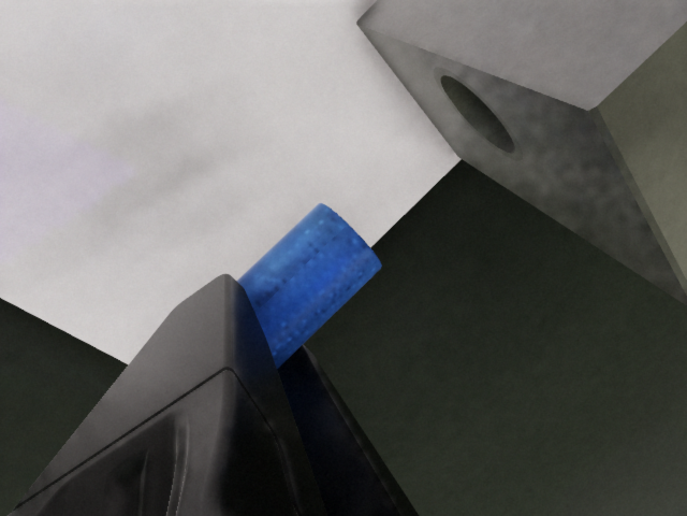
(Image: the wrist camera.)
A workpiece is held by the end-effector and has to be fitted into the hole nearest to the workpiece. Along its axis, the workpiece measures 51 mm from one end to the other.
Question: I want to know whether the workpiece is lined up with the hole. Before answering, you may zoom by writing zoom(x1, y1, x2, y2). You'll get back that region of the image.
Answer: zoom(270, 0, 680, 410)
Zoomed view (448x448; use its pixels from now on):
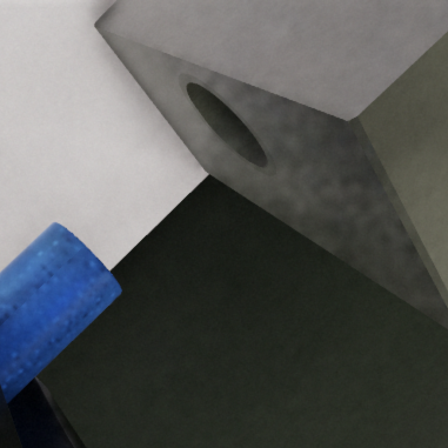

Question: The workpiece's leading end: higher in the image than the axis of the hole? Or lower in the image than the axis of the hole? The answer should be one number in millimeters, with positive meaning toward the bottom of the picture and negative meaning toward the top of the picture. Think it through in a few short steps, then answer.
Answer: Leading end at [90, 254], hole at [226, 126]
Gap along the axis ≈ 27.1 mm
Pushed straight in, it lands at [225, 124]
Its miss has a component of 1.8 px toward the top of the picture
Scale that way ≈ 6.91 px/mm
Offset = 1.8 / 6.91 = 0.3 mm
Answer: -0.3

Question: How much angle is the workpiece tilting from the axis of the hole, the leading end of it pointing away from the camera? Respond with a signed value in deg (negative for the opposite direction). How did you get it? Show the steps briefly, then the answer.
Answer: If it were straight, the workpiece would be seen about 94° from end-on
It's seen about 83° from end-on
Its back end leans 94 - 83 = 11° nearer to the camera, so its leading end points further from the camera
Answer: 11

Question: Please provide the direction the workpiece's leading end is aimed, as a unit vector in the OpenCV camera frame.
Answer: [0.72, -0.69, 0.09]

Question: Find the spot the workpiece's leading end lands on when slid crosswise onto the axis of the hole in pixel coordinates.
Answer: [91, 255]
